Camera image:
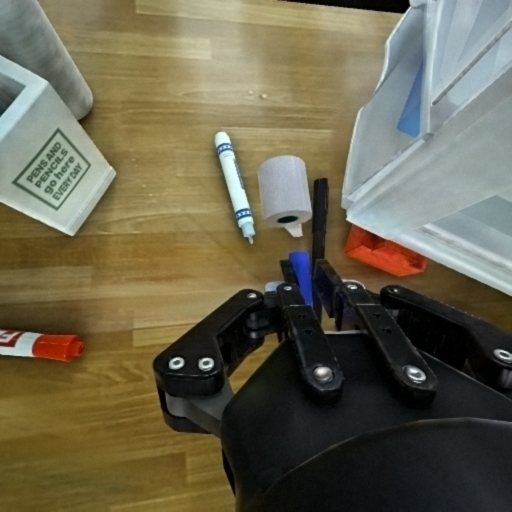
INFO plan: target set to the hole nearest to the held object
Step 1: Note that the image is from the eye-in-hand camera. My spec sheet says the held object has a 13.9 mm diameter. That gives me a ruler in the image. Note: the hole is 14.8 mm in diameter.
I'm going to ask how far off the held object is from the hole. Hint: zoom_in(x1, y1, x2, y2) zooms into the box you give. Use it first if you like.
zoom_in(200, 190, 340, 330)
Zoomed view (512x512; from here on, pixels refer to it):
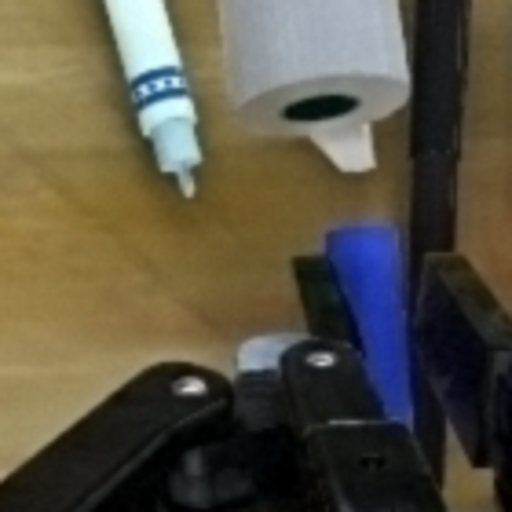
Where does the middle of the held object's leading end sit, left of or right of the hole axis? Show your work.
Leading end at [359, 232], hole at [320, 108]
Gap along the axis ≈ 27.5 mm
Pushed straight in, it lands at [341, 94]
Its miss has a component of 22.5 px right
Scale that way ≈ 5.11 px/mm
Offset = 22.5 / 5.11 = 4.4 mm
Answer: right
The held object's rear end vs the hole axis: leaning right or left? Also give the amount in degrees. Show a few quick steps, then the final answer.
Leading end at [359, 232]
20 mm back along its center line: [368, 338]
If it were straight, that would be at [374, 337]
The difference has a component of 6.3 px left
At about 5.49 px/mm, that's 6.3 / 5.49 = 1.1 mm
Its rear end leans asin(1.1 / 20) = 3° that way, so its leading end points right
Answer: 3° left
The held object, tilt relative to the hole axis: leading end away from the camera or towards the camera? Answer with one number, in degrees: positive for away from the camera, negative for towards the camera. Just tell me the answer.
1
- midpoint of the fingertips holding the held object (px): [367, 300]
